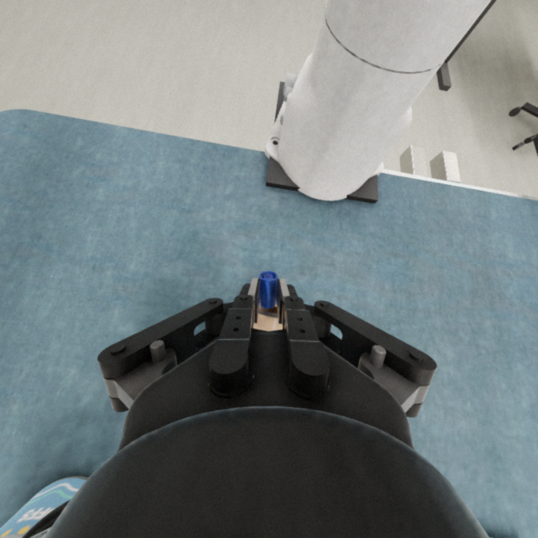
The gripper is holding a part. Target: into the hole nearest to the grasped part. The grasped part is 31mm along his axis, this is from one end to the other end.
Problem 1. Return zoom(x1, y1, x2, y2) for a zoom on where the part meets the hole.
zoom(220, 250, 320, 350)
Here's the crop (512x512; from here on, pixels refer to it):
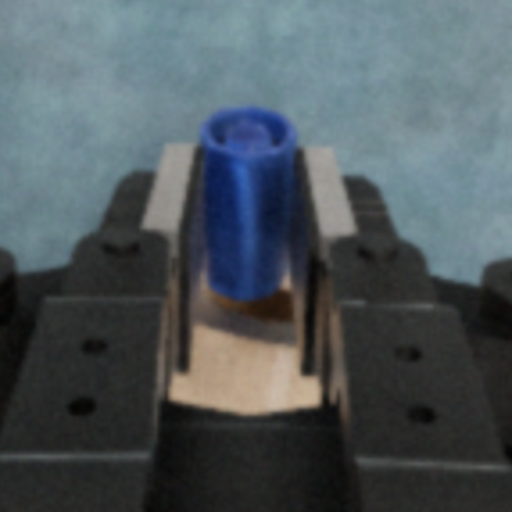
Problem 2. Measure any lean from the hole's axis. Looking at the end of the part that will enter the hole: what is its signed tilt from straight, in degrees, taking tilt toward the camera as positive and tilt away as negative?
-26°
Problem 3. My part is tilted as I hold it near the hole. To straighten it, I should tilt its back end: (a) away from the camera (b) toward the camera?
a
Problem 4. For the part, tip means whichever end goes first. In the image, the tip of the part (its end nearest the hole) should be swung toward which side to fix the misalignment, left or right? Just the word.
left
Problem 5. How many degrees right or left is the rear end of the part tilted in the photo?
6° left.
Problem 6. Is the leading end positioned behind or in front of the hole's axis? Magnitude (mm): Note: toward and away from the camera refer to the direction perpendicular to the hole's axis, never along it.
Can't tell exactly from this view: probably between 2 mm in front and 8 mm behind. I'd look again from closer, or from another side.
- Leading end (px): (244, 272)
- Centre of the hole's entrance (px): (268, 301)
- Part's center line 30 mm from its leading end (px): (248, 135)
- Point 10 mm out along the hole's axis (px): (277, 248)
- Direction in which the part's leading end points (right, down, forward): [-0.02, 0.87, 0.50]
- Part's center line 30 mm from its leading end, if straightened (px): (271, 112)
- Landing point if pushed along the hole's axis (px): (240, 297)
